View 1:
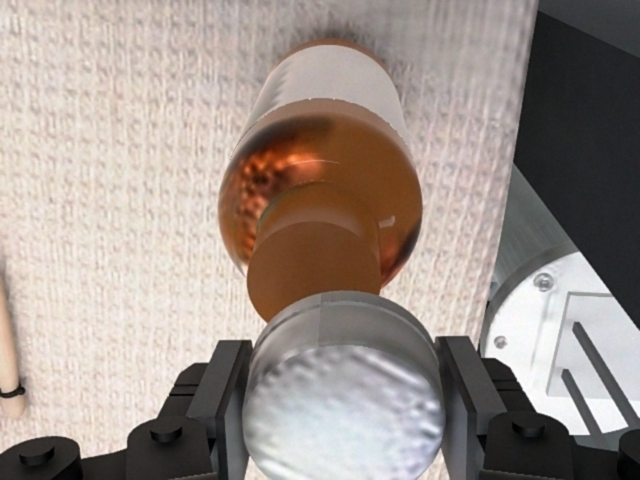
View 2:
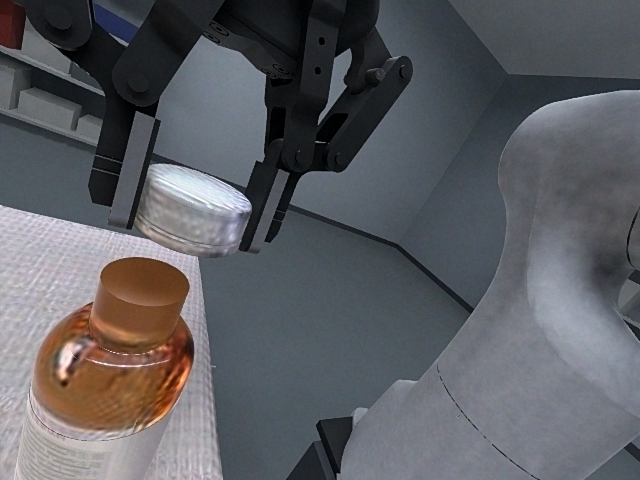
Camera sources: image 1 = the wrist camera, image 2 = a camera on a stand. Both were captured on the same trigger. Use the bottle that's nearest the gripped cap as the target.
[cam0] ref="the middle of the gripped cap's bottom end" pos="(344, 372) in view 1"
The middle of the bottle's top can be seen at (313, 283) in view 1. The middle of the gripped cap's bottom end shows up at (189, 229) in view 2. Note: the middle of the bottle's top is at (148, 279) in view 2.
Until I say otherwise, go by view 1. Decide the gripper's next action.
Shift the gripped cap 6.8 mm left and 5.5 mm to the near side. Then slide it straight on.
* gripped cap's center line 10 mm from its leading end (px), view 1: (345, 401)
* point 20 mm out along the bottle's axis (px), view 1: (312, 325)
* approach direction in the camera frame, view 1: [0.01, -0.42, 0.91]
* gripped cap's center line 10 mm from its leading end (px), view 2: (197, 207)
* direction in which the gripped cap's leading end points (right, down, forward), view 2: [-0.45, 0.84, 0.29]
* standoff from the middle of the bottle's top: 30.7 mm
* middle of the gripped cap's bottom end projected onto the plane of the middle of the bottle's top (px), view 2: (166, 289)
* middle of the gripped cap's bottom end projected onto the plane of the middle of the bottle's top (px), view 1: (341, 302)
